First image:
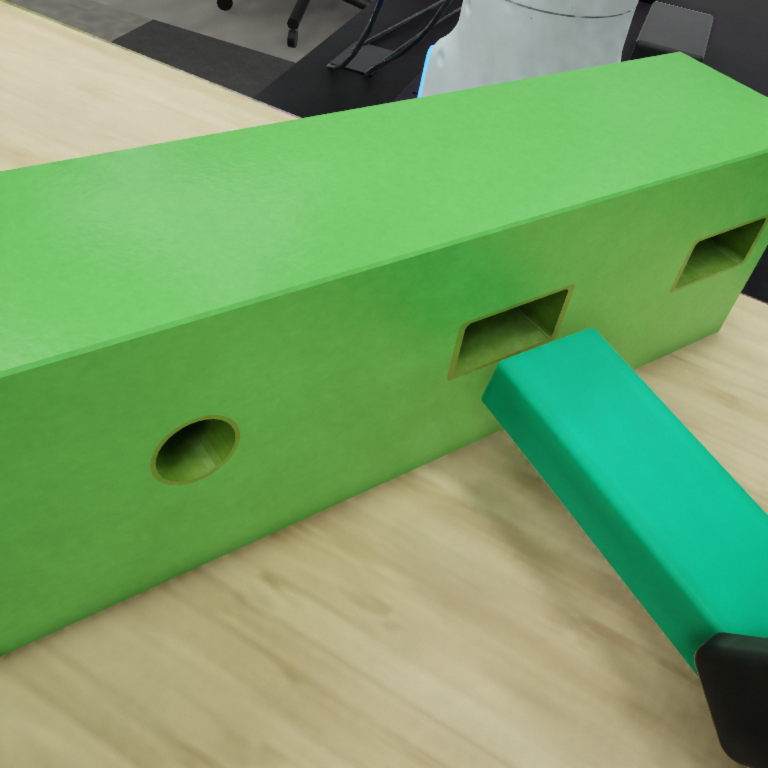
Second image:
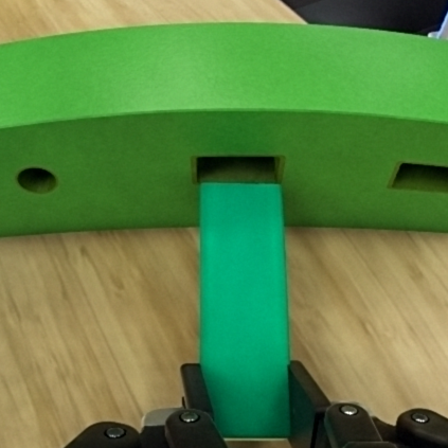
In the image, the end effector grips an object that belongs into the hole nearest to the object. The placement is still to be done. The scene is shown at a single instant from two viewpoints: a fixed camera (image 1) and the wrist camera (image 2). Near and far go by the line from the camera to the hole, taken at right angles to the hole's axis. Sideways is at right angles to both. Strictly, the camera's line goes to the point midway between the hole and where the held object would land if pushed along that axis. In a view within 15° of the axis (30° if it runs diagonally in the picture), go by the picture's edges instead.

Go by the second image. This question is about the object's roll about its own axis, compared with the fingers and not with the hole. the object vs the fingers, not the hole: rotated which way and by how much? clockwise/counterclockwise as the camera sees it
counterclockwise, 6°

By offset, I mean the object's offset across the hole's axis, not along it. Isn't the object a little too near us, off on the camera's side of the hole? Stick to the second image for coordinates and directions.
No

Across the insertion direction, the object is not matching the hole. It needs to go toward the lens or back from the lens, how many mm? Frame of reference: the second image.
Toward the lens, 1.9 mm.

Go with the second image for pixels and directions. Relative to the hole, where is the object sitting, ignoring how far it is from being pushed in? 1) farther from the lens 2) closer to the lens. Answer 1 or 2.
1

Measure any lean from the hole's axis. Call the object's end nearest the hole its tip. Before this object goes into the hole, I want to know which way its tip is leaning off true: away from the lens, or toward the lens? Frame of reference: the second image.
Toward the lens

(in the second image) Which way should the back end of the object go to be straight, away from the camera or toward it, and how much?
Toward the camera, 7 degrees.
